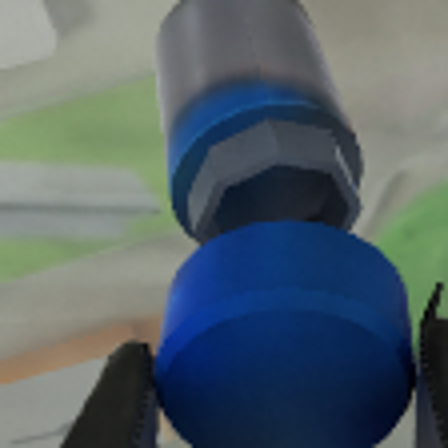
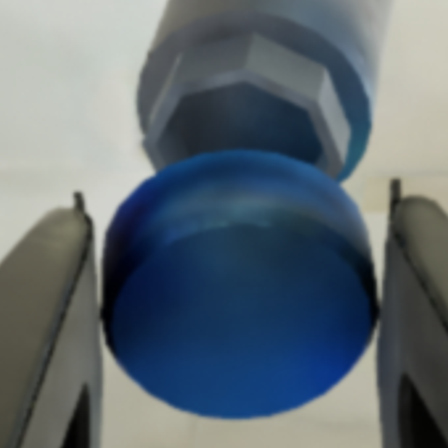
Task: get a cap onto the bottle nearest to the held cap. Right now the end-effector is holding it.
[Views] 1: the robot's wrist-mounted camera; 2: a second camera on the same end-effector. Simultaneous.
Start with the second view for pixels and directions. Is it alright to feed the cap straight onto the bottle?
No. Tilt the cap's rear end 11.9° to the left, pivoting on its leading end. Shift the cap 2.1 mm to the left and 1.4 mm nearer to the camera. Then slide it straight on.
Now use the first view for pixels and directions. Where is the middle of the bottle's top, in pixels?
(278, 221)
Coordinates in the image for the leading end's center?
(287, 312)
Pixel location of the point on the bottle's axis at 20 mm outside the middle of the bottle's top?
(314, 364)
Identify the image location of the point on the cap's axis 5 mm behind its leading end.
(286, 353)
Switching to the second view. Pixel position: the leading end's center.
(236, 259)
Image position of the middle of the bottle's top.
(242, 155)
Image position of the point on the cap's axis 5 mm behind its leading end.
(238, 292)
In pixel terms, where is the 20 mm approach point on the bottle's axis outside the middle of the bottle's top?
(208, 277)
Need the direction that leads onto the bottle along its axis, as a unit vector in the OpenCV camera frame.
[0.17, -0.63, 0.76]
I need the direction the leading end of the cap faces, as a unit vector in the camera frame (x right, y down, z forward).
[-0.04, -0.64, 0.76]
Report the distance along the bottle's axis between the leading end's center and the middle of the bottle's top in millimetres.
14.6 mm
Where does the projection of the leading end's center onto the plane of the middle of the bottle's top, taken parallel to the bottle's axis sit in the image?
(259, 171)
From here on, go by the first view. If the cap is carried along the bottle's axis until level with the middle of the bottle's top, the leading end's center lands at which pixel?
(264, 213)
